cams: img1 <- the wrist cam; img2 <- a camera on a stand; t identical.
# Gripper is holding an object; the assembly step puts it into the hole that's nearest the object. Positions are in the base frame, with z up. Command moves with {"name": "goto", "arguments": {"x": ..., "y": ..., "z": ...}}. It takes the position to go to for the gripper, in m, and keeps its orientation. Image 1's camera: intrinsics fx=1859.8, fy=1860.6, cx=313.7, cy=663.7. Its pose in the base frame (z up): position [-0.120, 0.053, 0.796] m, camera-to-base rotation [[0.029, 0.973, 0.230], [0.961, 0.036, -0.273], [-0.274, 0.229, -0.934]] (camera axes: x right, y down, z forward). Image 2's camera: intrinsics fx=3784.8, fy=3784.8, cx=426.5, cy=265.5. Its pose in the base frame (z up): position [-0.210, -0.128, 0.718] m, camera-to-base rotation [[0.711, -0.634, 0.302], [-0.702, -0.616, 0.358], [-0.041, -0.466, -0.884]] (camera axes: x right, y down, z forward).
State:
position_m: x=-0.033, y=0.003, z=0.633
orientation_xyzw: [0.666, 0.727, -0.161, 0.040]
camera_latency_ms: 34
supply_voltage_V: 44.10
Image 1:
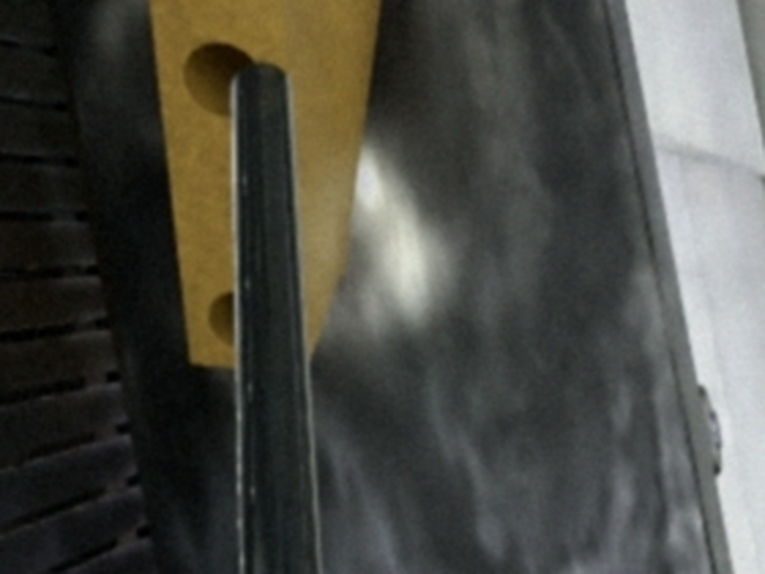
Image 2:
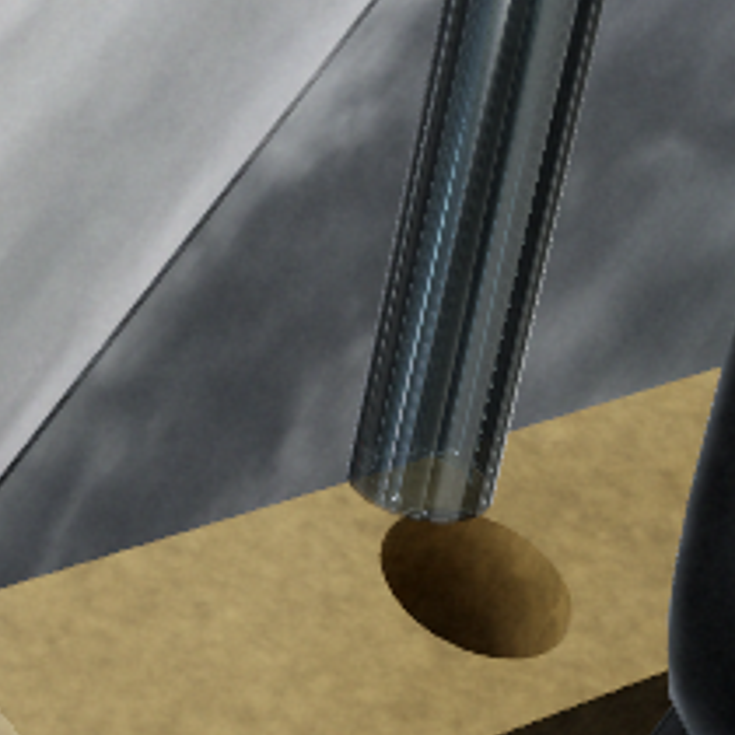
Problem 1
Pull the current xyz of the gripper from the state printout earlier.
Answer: x=-0.033, y=0.003, z=0.633

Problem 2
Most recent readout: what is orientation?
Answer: [0.666, 0.727, -0.161, 0.040]

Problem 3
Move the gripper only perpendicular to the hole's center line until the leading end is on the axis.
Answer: {"name": "goto", "arguments": {"x": -0.033, "y": -0.004, "z": 0.633}}
